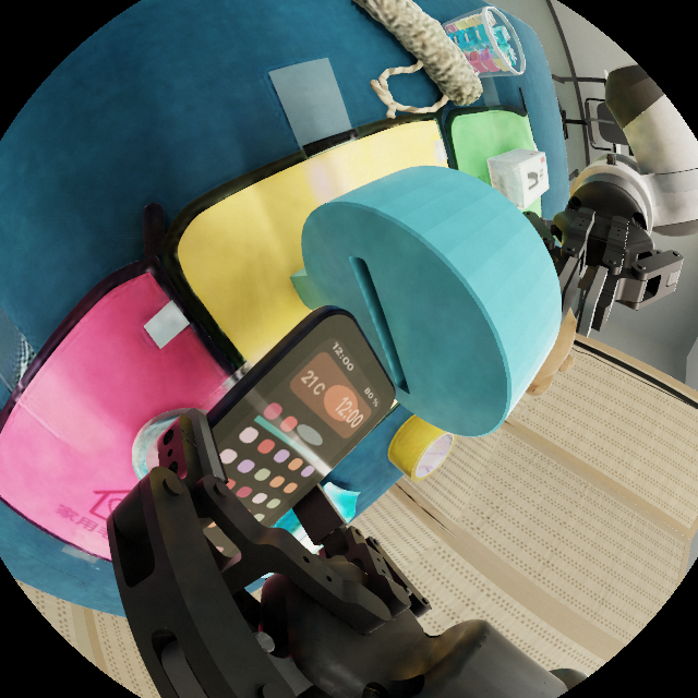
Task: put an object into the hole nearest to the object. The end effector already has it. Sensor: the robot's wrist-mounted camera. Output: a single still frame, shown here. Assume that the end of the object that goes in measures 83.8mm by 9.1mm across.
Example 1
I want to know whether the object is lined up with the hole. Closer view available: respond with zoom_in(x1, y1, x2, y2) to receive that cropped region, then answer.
zoom_in(150, 120, 560, 530)
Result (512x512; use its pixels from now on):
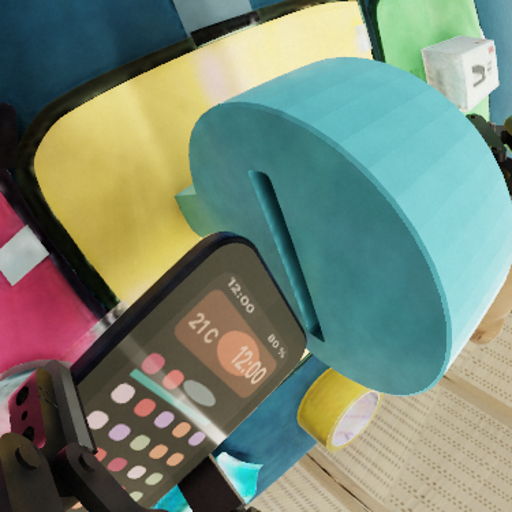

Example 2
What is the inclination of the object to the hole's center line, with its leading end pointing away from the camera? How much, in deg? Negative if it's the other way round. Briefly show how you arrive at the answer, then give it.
If it were straight, the object would be seen about 71° from end-on
It's seen about 75° from end-on
Its back end leans 75 - 71 = 4° away from the camera, so its leading end points toward the camera
Answer: -4

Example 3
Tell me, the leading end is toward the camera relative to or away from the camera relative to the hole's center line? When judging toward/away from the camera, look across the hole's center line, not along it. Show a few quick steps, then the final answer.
Leading end at (279,291), hole at (293,270)
Gap along the axis ≈ 5.8 mm
Pushed straight in, it lands at (289,283)
Its miss has a component of 11.1 px away from the camera
Scale that way ≈ 0.95 px/mm
Offset = 11.1 / 0.95 = 11.7 mm
Answer: away

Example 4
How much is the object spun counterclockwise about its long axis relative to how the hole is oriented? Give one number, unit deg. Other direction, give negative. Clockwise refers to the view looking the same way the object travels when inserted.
-1

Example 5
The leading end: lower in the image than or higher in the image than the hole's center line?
lower

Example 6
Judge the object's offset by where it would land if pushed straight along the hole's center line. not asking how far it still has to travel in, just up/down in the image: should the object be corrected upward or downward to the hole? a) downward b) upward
b

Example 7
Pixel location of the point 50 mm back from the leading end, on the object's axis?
(192,379)

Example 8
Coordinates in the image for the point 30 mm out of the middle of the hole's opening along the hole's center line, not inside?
(234,319)

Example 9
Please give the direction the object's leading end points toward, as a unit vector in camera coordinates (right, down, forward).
[0.69, -0.69, 0.21]
